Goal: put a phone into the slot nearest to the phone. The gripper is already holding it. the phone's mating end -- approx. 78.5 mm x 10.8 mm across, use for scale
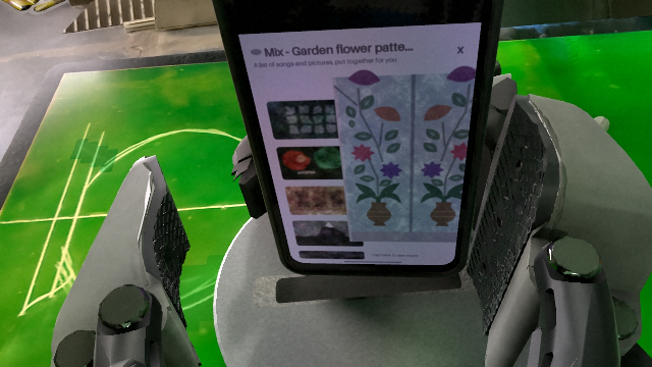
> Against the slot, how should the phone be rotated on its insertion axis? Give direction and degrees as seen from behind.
Anticlockwise 9°
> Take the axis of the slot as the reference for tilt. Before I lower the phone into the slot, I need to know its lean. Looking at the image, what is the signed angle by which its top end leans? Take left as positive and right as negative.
3°
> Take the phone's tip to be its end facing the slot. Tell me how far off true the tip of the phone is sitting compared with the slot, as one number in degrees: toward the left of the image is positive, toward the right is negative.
-3°
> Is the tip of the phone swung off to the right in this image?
Yes.
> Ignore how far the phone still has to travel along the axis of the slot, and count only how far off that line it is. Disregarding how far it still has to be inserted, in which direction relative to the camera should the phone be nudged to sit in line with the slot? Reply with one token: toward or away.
toward
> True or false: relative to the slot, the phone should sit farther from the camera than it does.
False
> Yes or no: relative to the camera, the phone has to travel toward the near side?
Yes
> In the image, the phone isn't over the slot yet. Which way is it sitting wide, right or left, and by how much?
Right, 2 mm
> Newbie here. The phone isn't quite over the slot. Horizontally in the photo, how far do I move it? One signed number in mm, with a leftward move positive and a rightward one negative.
+2 mm
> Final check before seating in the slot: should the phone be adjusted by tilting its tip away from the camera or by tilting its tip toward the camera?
It should be adjusted by tilting its tip 5° away from the camera.
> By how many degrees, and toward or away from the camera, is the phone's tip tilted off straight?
5 degrees, toward the camera.
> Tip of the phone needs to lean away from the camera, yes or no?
Yes
